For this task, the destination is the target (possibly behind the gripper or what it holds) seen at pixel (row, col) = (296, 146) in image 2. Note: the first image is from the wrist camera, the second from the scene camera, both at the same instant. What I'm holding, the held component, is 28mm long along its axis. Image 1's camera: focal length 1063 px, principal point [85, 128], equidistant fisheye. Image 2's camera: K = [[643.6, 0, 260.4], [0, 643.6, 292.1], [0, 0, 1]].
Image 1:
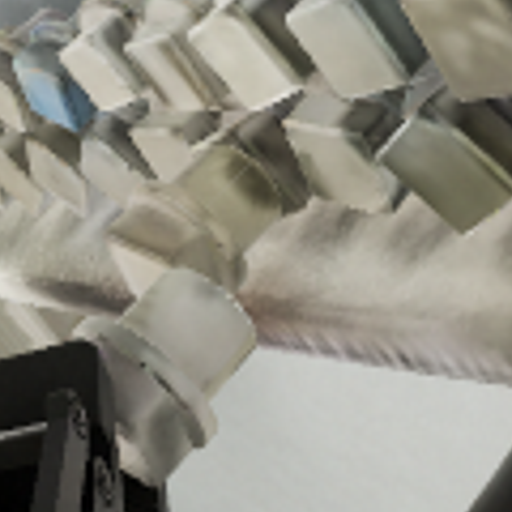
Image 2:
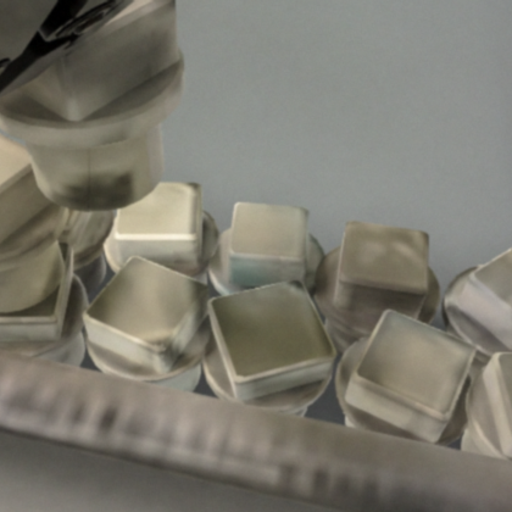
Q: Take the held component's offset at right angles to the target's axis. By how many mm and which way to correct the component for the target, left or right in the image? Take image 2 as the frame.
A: 3.9 mm right

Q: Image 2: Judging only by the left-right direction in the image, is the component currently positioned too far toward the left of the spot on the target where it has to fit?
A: Yes
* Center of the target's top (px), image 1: [333, 172]
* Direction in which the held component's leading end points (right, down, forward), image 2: [-0.05, 0.62, 0.78]

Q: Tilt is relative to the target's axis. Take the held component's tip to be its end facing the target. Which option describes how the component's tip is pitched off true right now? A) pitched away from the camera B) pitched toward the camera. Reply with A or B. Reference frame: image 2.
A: A

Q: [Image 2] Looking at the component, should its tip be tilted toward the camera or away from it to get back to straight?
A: toward
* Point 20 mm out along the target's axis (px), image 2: [134, 222]
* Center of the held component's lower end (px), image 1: [211, 307]

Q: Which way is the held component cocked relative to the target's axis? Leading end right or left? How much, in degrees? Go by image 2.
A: 0°
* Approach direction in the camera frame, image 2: [-0.04, 0.64, 0.77]
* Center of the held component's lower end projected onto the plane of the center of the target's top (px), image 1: [327, 181]
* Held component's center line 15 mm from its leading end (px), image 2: [85, 88]
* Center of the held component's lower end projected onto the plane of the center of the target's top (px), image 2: [126, 301]
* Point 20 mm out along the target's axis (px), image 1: [263, 249]
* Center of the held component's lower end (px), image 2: [101, 172]
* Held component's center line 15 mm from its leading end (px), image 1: [152, 373]

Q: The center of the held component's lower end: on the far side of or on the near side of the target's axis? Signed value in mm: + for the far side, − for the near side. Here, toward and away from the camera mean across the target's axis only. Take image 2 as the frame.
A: -0.4

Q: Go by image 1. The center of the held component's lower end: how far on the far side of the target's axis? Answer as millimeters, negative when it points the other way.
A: 3.9

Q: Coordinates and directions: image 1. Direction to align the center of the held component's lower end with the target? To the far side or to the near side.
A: Near side
